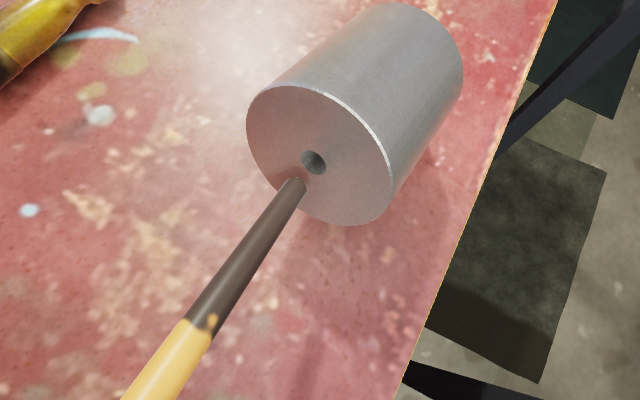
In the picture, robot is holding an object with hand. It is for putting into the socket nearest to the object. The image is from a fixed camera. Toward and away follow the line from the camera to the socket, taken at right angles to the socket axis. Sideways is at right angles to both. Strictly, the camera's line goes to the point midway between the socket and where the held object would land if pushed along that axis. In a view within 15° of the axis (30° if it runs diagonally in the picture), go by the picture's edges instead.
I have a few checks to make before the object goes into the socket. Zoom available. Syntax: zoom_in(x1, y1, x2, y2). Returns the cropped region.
zoom_in(230, 110, 360, 240)
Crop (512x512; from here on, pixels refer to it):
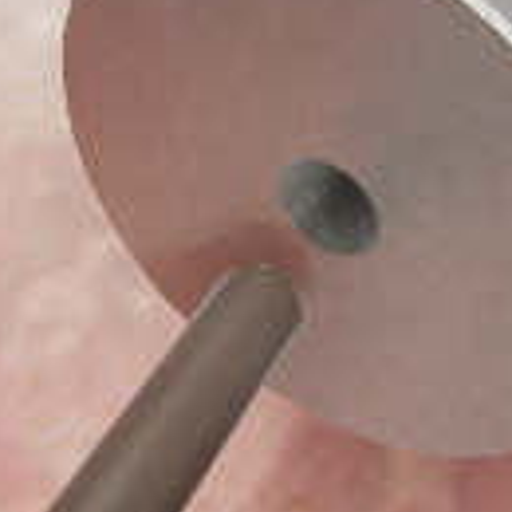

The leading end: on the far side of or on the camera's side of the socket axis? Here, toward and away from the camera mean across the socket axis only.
Far side

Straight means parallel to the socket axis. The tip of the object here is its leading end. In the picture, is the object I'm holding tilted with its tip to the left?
Yes

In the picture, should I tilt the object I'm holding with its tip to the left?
No

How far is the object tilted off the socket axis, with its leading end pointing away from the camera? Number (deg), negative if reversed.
4
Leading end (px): (273, 285)
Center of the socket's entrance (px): (327, 208)
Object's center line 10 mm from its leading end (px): (210, 374)
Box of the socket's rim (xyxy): [276, 158, 379, 257]
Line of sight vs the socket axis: 51°
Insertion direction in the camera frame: [0.52, -0.63, 0.58]
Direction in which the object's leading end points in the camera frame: [0.41, -0.65, 0.64]
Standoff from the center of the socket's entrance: 4 mm
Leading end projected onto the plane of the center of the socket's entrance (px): (304, 251)
